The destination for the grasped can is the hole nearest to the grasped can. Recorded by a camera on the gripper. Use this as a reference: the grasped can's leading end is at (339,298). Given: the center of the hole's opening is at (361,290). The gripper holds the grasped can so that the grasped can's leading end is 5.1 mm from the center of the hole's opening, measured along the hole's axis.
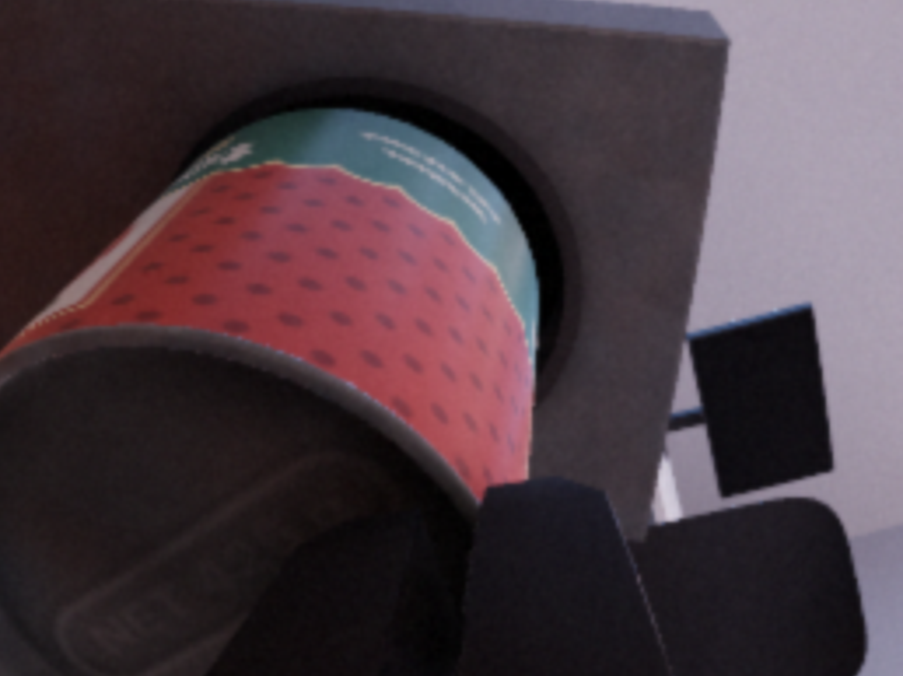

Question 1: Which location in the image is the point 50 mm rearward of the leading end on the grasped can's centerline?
(265,458)
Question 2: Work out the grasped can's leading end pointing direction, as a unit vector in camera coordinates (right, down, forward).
[0.17, -0.23, 0.96]
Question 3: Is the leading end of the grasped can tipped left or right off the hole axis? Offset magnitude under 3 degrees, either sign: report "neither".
neither
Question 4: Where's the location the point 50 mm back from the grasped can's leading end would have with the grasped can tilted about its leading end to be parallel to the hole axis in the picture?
(269,464)
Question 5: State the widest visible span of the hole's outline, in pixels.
400 px
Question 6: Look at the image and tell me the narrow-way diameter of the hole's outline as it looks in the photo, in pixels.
358 px
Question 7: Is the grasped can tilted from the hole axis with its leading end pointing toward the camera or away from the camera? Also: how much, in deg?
away, 1 degree
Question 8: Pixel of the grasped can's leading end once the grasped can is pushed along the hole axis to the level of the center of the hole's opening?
(345,286)
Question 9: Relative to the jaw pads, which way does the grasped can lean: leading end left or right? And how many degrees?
0 degrees
